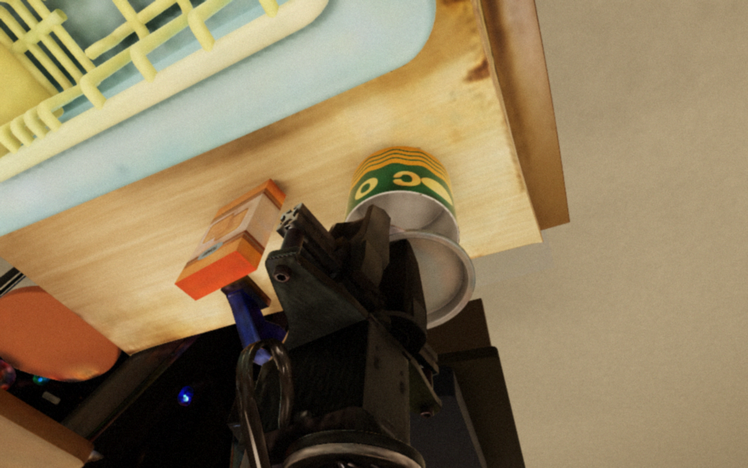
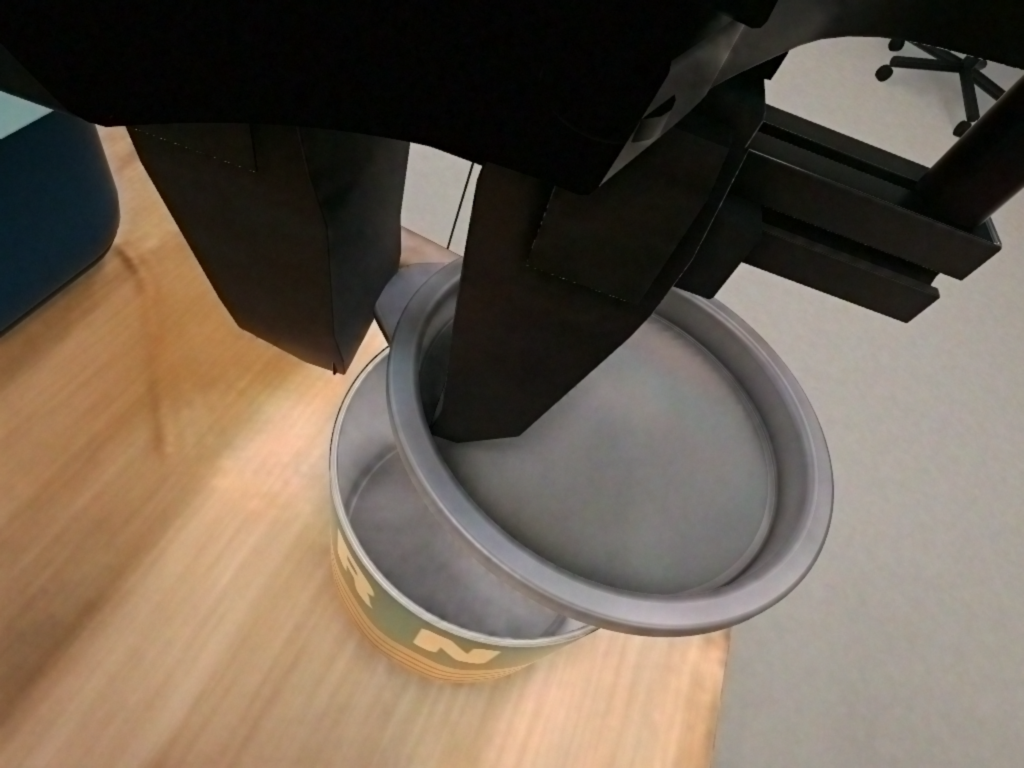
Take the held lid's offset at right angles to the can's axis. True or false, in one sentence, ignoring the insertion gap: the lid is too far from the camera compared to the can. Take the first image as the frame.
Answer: True, it is too far from the camera.
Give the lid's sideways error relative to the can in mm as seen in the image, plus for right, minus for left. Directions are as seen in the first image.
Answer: +4 mm
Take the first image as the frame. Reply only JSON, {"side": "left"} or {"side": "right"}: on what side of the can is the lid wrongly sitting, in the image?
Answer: {"side": "right"}
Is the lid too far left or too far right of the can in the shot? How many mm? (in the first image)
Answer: Right, 4 mm
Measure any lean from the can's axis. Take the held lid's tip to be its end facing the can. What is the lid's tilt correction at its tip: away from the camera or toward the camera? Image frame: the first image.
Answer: The tip needs 3.8° toward the camera.
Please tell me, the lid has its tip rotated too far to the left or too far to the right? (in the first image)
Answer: Too far to the left.
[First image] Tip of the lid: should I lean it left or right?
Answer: Right.
